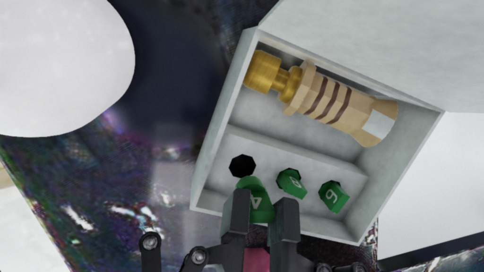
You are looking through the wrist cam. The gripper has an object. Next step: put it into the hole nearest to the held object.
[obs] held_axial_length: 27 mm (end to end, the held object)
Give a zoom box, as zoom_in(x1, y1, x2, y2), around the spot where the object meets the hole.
zoom_in(170, 120, 300, 250)
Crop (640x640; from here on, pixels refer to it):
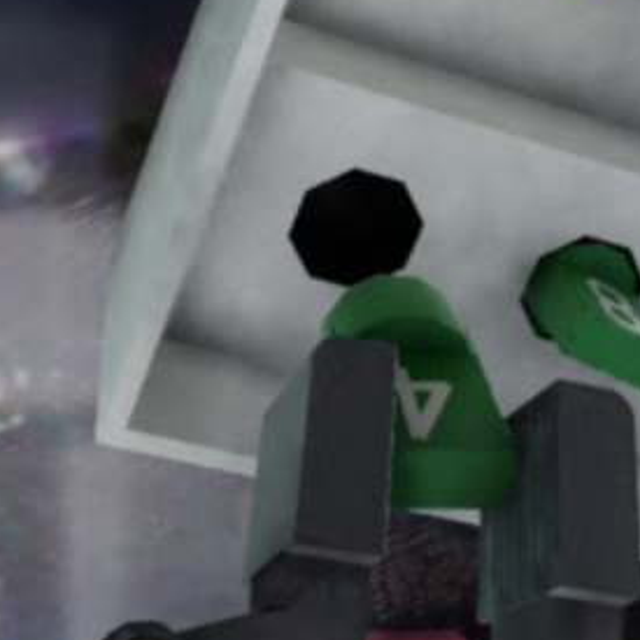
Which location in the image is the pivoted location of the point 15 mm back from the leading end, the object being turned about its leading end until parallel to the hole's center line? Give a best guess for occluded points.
(412, 408)
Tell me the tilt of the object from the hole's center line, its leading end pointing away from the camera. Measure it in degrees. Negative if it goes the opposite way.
+2
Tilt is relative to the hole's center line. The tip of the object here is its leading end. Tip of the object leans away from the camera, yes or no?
Yes
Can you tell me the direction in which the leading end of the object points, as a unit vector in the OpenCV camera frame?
[-0.13, -0.33, 0.93]
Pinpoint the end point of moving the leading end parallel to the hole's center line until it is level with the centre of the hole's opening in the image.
(348, 204)
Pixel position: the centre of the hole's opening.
(357, 230)
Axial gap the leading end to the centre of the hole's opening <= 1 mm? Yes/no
no
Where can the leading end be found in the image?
(387, 329)
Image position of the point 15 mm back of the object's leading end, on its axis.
(410, 405)
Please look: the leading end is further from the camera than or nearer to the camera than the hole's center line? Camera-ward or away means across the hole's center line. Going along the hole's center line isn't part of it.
nearer
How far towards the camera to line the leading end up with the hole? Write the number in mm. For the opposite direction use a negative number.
-4
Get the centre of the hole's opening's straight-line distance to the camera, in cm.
17.2 cm
